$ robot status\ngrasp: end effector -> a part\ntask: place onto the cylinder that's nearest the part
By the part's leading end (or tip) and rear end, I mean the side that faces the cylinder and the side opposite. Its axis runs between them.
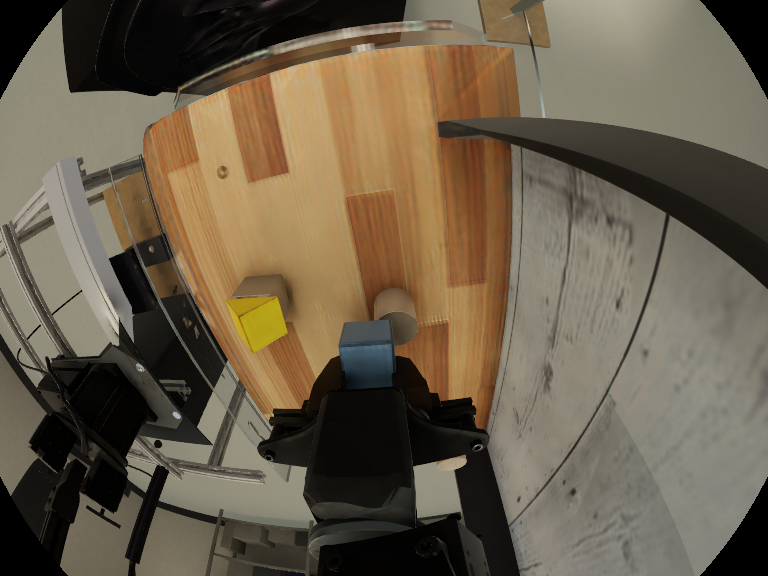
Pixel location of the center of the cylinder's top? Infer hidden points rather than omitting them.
(396, 329)
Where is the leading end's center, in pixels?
(371, 364)
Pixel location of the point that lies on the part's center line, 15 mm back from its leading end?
(371, 377)
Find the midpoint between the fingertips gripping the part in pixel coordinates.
(371, 371)
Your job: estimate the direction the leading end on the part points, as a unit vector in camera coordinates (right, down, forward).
[-0.03, -0.30, 0.95]
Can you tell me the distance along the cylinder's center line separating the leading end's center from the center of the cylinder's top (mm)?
17.5 mm
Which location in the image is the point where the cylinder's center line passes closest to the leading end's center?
(398, 347)
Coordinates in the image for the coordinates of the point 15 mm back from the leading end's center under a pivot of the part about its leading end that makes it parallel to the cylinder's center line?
(371, 381)
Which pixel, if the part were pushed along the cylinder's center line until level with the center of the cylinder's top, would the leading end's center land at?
(371, 345)
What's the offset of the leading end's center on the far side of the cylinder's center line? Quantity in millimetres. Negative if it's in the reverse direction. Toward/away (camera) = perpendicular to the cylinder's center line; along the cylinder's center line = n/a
+12.6
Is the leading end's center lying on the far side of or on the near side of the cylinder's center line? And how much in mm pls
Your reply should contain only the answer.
far side, 12.6 mm
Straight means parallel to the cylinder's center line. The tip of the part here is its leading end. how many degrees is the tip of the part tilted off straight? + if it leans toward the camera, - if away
-13°
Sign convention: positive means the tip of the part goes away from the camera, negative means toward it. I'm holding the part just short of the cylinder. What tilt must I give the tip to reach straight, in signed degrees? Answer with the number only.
-13
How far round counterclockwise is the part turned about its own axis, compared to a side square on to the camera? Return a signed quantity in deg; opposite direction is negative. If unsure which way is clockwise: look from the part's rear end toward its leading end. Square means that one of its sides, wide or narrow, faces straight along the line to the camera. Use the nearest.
+6
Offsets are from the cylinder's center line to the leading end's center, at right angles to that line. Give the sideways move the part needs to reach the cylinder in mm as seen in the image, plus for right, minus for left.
+16.7 mm
